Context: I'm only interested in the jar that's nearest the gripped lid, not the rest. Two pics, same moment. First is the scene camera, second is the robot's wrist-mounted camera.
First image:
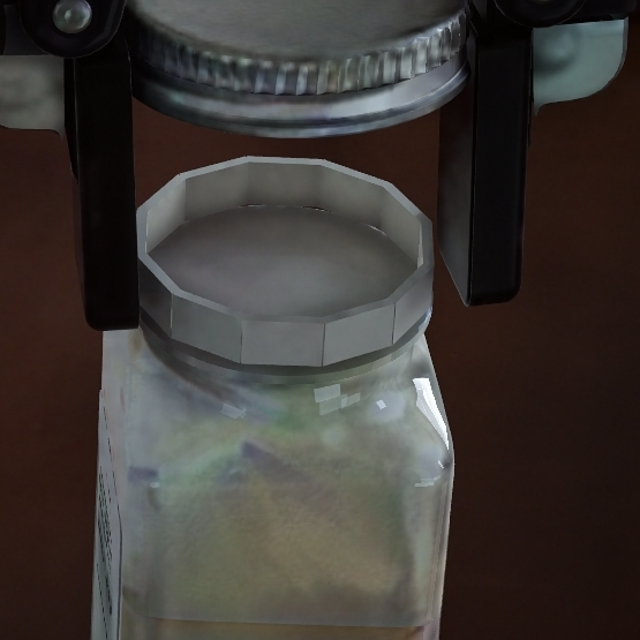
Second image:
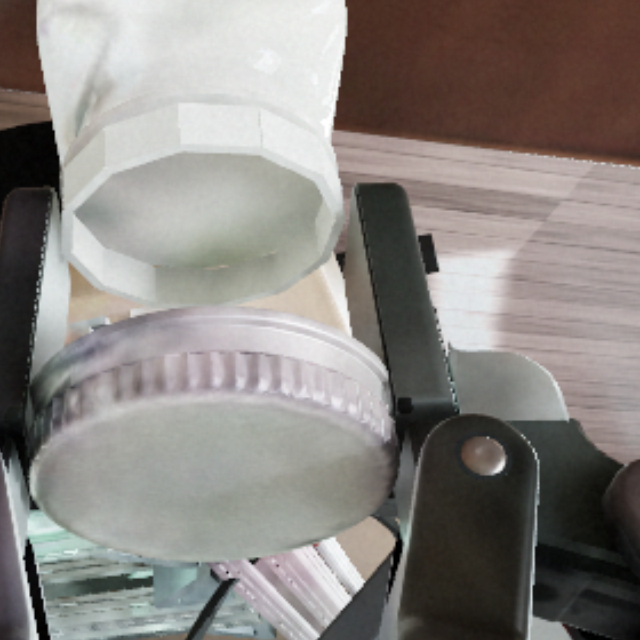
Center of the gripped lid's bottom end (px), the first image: [291, 59]
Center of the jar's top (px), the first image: [284, 236]
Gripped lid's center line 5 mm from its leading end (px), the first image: [292, 21]
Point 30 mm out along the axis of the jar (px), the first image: [295, 29]
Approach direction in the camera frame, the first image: [-0.02, 0.82, 0.57]
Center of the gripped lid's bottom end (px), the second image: [209, 412]
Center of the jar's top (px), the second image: [202, 236]
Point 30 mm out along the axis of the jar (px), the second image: [214, 443]
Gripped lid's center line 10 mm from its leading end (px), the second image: [213, 488]
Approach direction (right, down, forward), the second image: [-0.04, -0.83, 0.55]
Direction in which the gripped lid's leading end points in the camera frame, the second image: [-0.03, -0.78, 0.63]
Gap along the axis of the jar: 25.9 mm
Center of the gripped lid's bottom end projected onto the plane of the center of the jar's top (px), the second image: [199, 237]
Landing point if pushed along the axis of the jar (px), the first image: [281, 237]

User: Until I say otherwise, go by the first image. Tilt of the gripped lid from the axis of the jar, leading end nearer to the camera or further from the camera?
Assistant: Nearer

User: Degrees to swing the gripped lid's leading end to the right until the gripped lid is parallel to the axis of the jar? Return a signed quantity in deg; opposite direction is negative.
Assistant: -1.4

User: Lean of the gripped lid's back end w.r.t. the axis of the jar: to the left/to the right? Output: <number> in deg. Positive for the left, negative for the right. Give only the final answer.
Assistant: +1.4
